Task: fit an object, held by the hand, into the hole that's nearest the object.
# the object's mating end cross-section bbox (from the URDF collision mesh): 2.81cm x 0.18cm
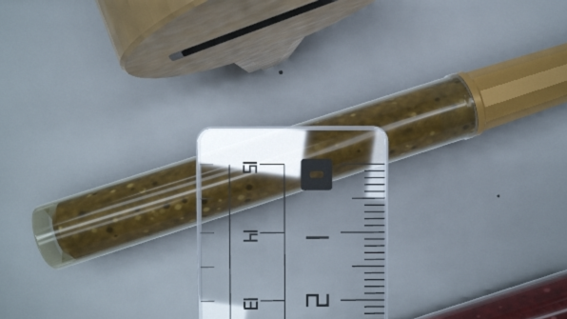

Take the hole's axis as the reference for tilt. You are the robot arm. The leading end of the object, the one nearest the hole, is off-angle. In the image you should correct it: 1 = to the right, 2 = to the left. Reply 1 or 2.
2

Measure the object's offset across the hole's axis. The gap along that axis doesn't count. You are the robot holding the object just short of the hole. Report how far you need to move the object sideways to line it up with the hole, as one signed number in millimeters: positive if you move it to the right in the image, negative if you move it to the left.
+3.1 mm

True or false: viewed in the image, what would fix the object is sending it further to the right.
True

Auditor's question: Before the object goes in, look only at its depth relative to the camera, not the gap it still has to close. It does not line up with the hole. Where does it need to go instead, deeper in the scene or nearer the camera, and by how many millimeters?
Deeper in the scene, 8.3 mm

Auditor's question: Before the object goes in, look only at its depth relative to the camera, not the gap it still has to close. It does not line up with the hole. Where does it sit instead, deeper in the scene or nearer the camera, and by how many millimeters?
Nearer the camera, 8.3 mm
